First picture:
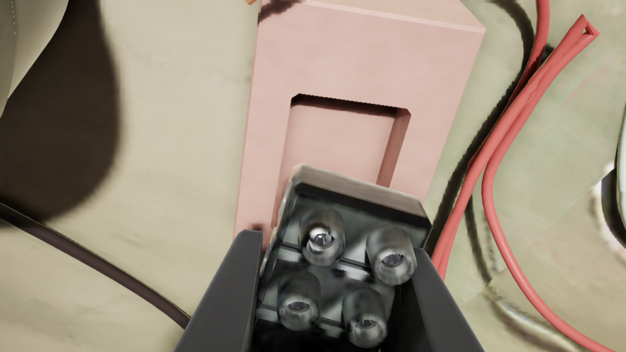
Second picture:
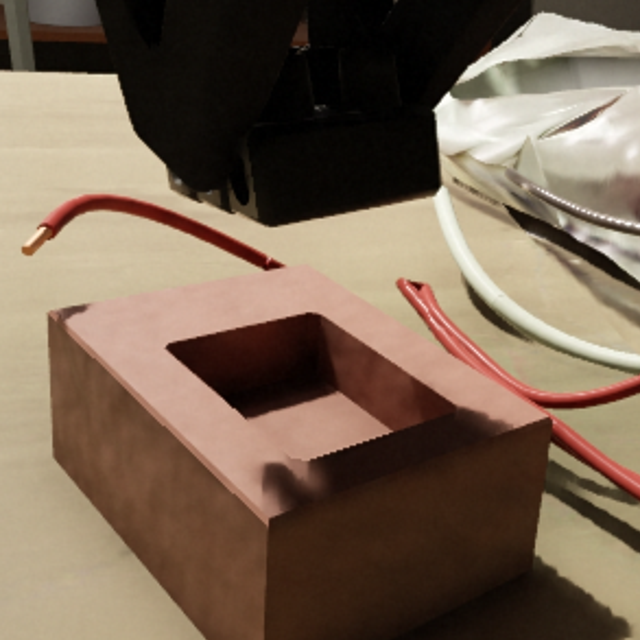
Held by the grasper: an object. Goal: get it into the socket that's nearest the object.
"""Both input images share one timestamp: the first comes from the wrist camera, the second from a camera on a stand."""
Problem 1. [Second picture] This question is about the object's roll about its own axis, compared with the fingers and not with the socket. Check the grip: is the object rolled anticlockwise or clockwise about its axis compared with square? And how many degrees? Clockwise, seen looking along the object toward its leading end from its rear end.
clockwise, 10°
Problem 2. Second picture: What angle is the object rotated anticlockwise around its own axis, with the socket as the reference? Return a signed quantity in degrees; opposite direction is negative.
-8
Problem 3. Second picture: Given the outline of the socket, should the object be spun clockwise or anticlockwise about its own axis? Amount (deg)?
anticlockwise, 8°
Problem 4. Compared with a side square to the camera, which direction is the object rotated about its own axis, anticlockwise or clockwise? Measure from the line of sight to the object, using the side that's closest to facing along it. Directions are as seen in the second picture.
anticlockwise
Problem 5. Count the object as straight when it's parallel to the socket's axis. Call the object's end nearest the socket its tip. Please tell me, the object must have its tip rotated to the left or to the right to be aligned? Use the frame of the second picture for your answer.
To the left.
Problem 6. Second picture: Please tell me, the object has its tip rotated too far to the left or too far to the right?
Too far to the right.
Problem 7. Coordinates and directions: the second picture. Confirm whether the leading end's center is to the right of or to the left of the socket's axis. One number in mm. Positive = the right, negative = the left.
-1.8
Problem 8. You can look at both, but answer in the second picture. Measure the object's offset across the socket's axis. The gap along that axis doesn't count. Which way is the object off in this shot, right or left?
It's off to the left.
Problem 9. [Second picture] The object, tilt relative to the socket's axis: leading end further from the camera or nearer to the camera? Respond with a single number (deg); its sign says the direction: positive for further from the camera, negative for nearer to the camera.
-9
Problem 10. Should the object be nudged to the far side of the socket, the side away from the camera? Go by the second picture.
Yes
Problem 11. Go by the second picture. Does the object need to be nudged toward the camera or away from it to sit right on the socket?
Away from it
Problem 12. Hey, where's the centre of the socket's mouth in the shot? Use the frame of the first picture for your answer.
[336, 174]
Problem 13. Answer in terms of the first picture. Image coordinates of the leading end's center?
[328, 261]
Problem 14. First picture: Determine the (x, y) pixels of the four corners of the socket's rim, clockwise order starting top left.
[292, 92], [413, 109], [372, 241], [269, 230]
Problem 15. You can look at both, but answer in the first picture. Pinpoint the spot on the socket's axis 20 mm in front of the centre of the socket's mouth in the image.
[345, 239]
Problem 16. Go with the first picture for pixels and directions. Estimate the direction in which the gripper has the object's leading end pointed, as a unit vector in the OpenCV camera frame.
[-0.01, -0.36, 0.93]
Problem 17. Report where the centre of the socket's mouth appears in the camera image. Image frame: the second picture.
[308, 376]
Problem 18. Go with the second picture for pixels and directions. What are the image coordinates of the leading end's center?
[301, 196]
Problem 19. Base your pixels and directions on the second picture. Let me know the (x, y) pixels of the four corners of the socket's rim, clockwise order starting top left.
[159, 344], [316, 310], [462, 409], [297, 463]
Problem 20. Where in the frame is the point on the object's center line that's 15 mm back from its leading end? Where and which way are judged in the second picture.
[283, 64]
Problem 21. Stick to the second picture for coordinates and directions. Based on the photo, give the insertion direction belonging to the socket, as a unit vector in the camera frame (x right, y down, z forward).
[-0.13, 0.93, 0.34]
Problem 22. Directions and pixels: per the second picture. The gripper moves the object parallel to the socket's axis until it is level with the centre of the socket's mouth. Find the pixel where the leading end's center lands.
[292, 385]
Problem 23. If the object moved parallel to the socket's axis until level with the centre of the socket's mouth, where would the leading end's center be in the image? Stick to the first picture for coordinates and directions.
[321, 177]
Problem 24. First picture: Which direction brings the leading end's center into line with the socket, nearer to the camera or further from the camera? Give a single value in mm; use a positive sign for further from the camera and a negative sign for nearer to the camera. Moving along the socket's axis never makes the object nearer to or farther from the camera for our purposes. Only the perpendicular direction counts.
-0.3
